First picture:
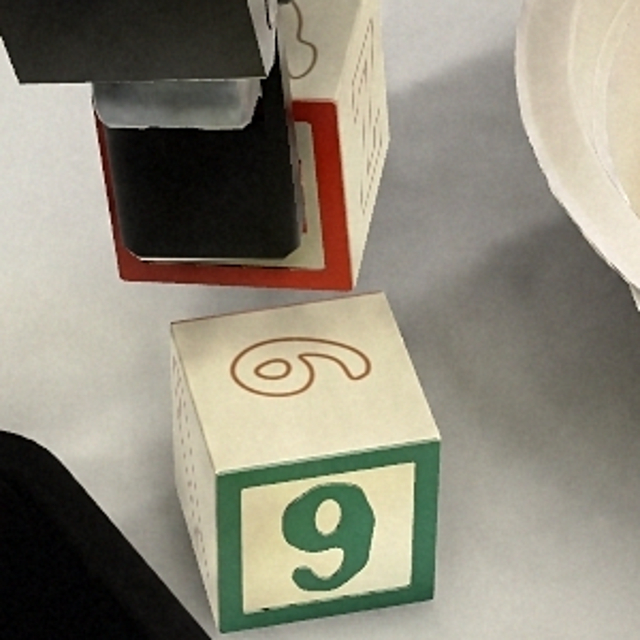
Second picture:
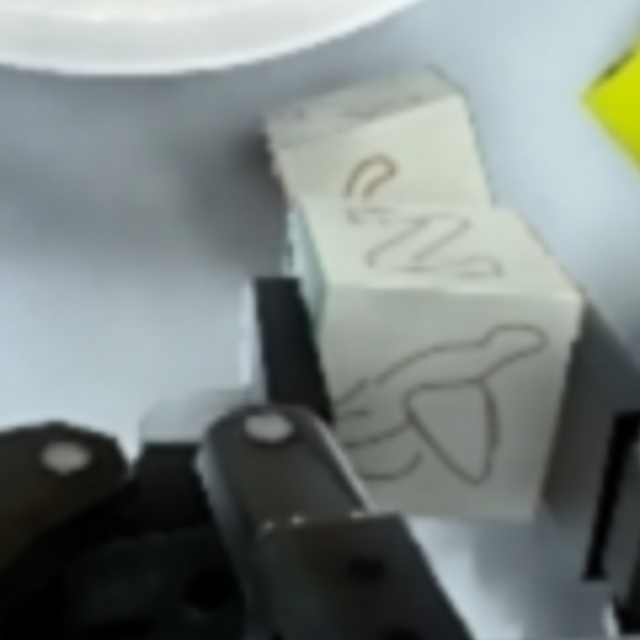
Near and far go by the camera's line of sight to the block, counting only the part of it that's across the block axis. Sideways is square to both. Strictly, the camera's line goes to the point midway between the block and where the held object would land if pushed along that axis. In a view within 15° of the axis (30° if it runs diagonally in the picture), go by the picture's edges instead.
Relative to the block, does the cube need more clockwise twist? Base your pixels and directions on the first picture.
No.
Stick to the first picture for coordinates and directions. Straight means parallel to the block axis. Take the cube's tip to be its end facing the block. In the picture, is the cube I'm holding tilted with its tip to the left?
No
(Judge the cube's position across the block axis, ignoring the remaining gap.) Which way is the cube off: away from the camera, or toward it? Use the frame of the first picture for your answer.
away
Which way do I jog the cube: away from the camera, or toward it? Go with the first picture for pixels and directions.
toward
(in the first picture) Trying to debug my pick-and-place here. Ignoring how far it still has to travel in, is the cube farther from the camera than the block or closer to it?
Farther
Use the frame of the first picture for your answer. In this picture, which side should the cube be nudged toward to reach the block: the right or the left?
It should be nudged toward the right.
